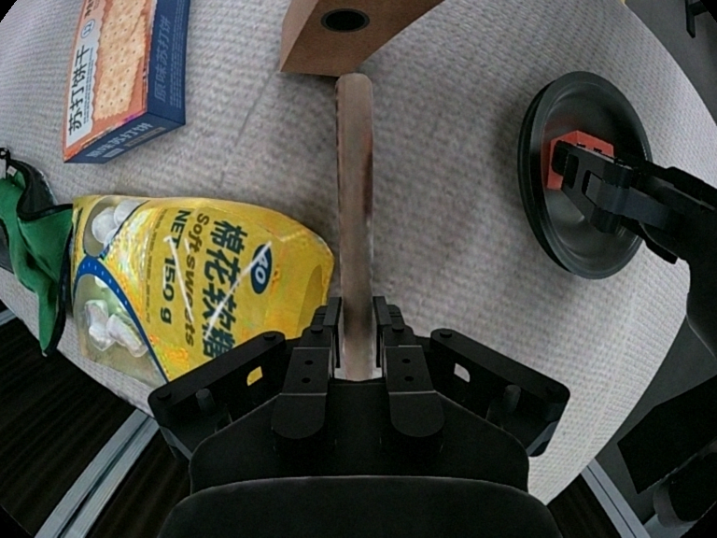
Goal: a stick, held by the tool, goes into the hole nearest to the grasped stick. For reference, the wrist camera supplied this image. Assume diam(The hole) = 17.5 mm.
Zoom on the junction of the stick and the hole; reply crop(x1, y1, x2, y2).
crop(240, 0, 470, 230)
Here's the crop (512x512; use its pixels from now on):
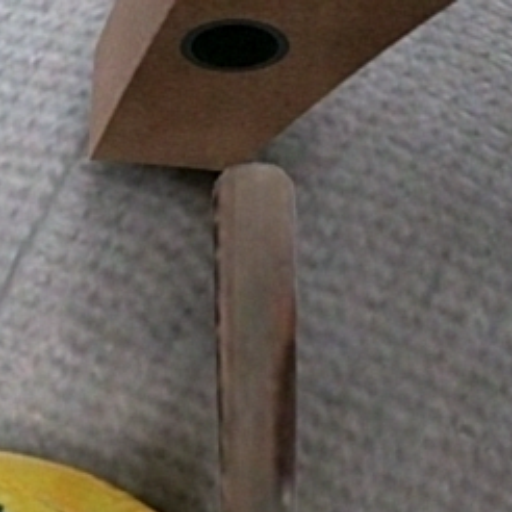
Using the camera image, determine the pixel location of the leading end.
(253, 170)
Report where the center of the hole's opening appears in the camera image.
(234, 47)
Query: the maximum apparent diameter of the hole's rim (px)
88
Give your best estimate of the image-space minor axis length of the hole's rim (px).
43
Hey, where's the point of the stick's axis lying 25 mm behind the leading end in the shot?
(255, 286)
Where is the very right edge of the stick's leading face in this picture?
(287, 170)
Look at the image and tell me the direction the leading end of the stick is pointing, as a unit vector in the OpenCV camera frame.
[-0.01, -0.93, -0.36]
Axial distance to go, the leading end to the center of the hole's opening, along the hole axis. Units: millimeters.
26.4 mm
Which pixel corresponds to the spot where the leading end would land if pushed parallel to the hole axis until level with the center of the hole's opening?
(252, 66)
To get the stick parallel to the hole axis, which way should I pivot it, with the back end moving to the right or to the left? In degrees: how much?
0 degrees
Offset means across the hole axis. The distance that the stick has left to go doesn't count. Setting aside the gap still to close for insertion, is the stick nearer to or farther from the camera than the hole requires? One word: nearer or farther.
farther
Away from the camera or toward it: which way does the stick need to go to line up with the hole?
toward
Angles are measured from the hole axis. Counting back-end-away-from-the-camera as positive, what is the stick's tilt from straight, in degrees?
7 degrees
